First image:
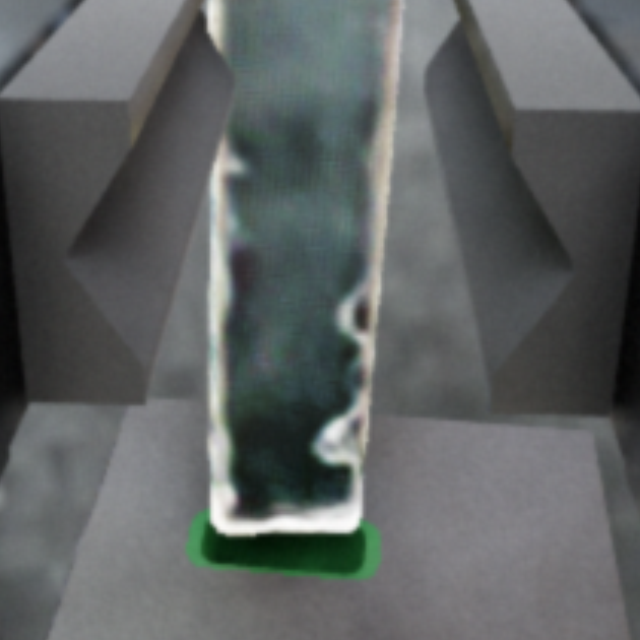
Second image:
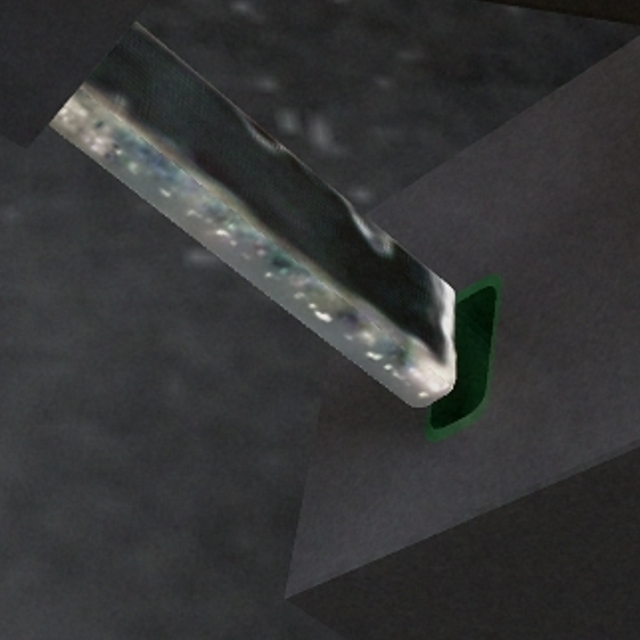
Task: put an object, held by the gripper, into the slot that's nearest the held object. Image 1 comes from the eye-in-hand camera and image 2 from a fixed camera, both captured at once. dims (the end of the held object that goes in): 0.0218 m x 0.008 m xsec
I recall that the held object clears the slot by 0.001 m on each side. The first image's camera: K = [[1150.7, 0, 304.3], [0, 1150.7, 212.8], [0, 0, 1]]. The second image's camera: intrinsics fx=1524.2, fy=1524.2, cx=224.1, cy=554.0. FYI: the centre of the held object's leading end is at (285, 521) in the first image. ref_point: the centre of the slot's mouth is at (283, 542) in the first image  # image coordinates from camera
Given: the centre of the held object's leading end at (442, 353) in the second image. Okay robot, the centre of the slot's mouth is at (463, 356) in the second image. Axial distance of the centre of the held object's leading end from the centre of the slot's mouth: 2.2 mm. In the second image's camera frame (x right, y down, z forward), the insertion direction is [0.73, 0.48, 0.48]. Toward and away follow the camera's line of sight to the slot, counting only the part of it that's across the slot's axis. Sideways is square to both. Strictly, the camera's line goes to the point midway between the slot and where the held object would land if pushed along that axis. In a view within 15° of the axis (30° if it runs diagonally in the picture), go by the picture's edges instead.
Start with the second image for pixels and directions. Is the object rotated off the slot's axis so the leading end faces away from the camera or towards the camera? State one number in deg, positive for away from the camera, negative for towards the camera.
-1
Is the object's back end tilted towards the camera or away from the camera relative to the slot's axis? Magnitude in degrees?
away, 1 deg
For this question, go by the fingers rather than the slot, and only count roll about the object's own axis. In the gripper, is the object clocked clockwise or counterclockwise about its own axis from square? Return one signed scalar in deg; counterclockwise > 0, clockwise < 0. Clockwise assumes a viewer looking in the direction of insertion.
5
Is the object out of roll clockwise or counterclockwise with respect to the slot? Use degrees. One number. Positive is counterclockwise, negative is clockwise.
8
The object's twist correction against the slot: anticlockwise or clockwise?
The twist correction is clockwise.
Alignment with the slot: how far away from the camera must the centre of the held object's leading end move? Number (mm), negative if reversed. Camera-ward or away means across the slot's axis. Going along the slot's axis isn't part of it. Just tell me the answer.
-1
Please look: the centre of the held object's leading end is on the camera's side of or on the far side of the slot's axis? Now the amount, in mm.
far side, 1 mm
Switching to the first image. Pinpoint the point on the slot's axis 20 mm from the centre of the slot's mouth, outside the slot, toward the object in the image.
(285, 437)
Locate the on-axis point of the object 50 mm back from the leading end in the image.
(295, 224)
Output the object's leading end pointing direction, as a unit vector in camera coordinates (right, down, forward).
[-0.03, 0.87, 0.49]
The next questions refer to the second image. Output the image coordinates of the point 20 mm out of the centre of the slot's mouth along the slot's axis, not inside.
(365, 275)
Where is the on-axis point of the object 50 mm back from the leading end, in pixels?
(172, 135)
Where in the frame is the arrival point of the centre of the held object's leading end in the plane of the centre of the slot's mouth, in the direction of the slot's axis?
(452, 362)
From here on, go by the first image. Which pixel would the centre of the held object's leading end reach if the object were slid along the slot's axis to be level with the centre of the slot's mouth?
(285, 532)
